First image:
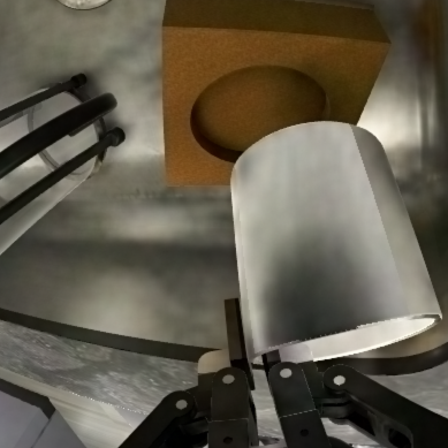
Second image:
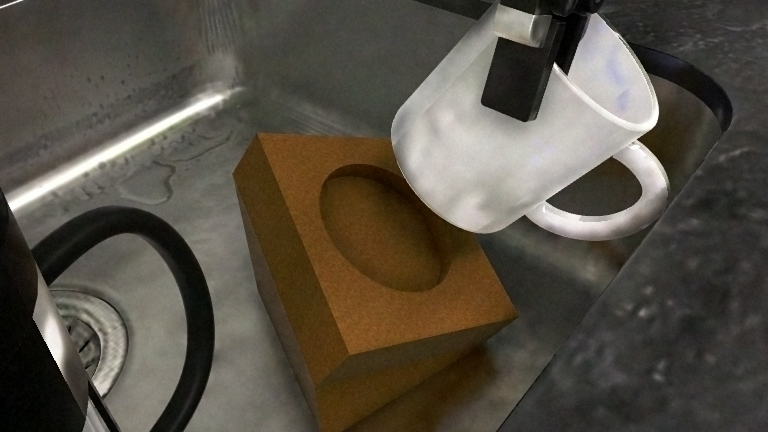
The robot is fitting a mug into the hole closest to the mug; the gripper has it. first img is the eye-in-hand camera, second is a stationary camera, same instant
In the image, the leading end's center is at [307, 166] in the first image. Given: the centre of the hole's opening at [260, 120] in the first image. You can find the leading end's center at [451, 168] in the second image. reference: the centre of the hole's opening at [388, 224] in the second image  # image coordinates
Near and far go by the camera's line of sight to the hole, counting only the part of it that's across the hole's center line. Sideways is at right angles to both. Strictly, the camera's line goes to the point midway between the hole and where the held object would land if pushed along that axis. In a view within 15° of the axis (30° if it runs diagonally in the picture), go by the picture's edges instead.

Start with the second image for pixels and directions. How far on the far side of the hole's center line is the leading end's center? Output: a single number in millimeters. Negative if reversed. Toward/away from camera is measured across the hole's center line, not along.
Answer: +19.2

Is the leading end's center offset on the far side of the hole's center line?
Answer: Yes

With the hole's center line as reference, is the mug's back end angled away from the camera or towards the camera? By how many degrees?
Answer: 0.9 degrees towards

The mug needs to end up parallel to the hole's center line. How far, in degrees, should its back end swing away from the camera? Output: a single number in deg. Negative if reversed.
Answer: +0.9
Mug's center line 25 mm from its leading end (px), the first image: [317, 211]
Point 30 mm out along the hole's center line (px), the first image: [267, 162]
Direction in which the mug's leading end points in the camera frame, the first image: [-0.17, -0.83, 0.52]
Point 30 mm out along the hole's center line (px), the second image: [421, 189]
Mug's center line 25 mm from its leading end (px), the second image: [485, 138]
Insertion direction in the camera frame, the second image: [-0.51, 0.57, 0.64]
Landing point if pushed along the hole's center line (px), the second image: [410, 212]
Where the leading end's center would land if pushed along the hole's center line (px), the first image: [295, 113]

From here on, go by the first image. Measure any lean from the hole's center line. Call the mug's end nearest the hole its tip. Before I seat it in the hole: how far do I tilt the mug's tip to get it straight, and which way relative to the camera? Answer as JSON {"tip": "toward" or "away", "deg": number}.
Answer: {"tip": "away", "deg": 5.0}

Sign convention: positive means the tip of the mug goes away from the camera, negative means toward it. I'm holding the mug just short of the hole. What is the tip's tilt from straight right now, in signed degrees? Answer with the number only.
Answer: -5.0

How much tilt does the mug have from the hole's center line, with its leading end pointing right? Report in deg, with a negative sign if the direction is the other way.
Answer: -0.3
